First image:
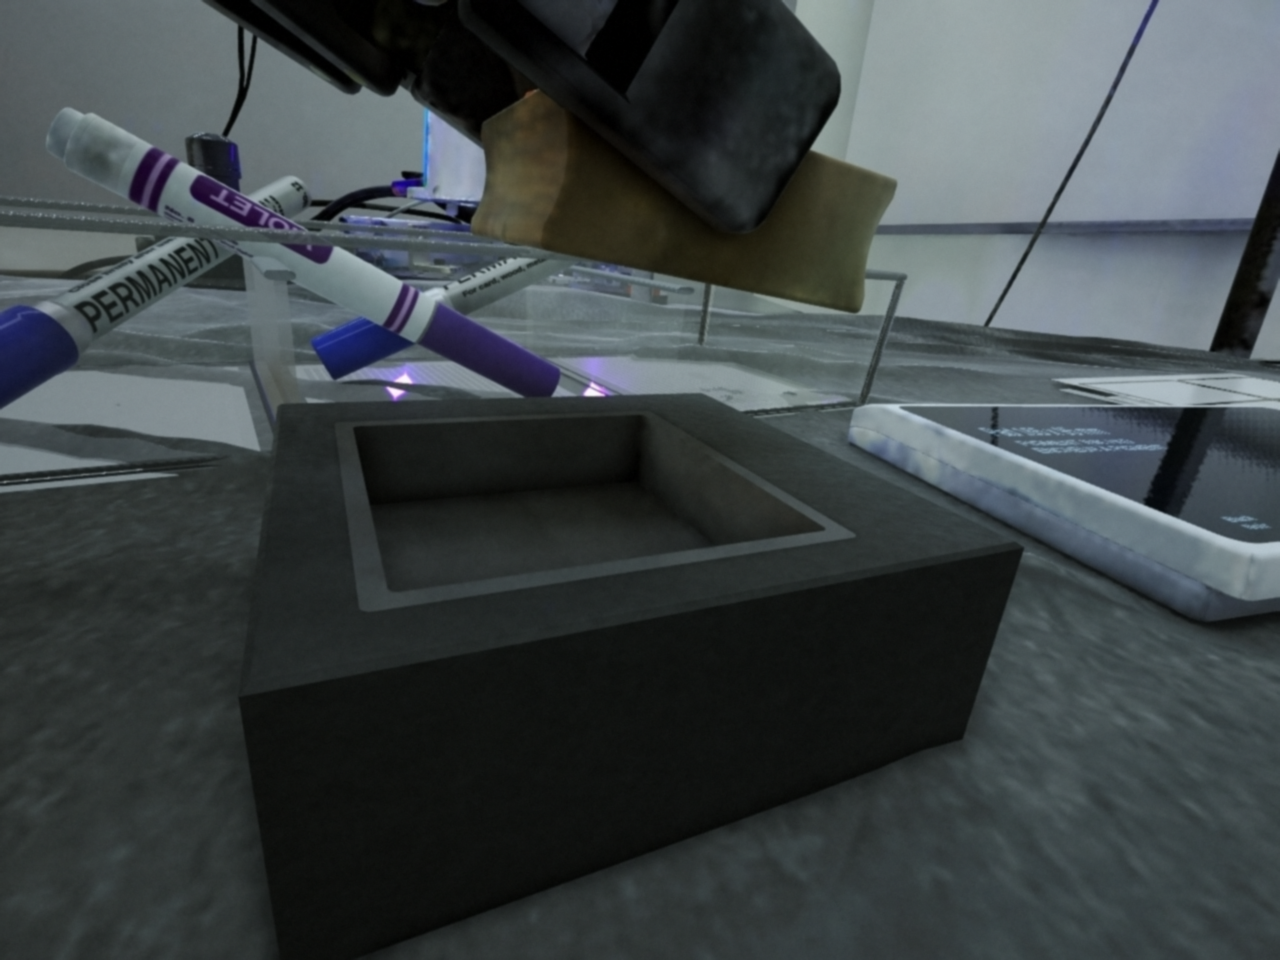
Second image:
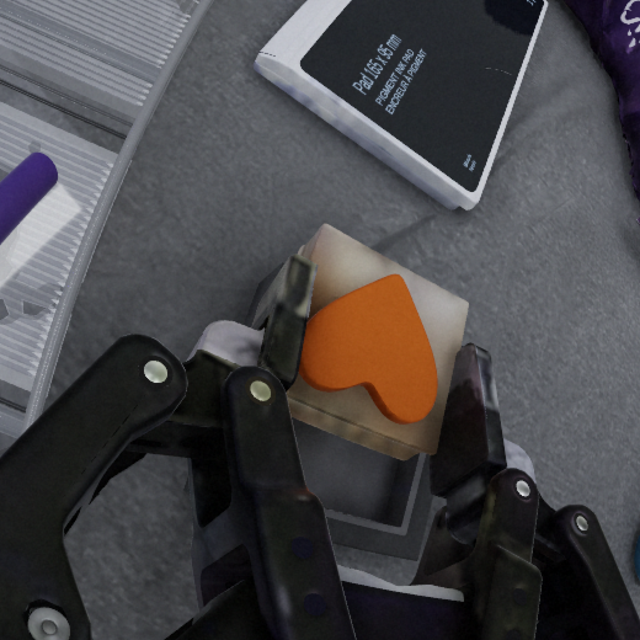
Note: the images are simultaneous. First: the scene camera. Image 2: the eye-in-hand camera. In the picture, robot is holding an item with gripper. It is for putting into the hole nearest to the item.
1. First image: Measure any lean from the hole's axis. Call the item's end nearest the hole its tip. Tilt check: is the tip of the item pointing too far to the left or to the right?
left
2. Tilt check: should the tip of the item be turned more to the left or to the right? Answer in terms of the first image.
right
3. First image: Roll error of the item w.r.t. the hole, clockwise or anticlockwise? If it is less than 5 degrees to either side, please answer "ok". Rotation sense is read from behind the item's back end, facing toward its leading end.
ok
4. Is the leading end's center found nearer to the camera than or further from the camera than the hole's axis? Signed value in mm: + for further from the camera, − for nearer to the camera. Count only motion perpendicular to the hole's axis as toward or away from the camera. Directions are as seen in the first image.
+25.6
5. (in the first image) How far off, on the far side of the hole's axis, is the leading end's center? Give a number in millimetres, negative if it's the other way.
+25.6
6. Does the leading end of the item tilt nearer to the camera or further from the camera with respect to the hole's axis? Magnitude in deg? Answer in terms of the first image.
Nearer, 2 degrees
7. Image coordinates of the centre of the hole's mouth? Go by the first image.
(561, 471)
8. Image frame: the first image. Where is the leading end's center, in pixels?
(645, 270)
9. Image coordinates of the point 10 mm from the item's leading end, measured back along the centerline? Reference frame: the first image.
(657, 204)
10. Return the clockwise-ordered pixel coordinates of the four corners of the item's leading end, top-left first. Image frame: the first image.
(469, 234), (700, 281), (862, 315), (541, 249)
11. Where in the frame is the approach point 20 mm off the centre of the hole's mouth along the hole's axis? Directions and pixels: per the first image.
(568, 324)
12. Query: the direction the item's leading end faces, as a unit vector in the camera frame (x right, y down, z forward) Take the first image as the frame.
[-0.19, 0.93, 0.30]
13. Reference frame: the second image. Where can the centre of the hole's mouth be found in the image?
(352, 439)
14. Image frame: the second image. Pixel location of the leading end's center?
(349, 355)
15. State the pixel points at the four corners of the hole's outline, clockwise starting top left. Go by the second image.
(303, 341), (433, 394), (401, 528), (255, 487)
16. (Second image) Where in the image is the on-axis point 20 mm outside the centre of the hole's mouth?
(379, 440)
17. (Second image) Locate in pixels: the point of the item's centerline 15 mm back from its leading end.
(374, 341)
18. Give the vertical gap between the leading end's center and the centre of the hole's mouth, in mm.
26.1 mm
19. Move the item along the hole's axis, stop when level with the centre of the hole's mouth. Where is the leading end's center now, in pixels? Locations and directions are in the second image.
(316, 364)
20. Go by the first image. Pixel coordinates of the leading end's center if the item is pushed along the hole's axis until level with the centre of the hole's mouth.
(632, 426)
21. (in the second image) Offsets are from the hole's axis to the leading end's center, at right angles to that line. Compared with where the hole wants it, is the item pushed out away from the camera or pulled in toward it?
Pulled in
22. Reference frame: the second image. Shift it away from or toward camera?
Away
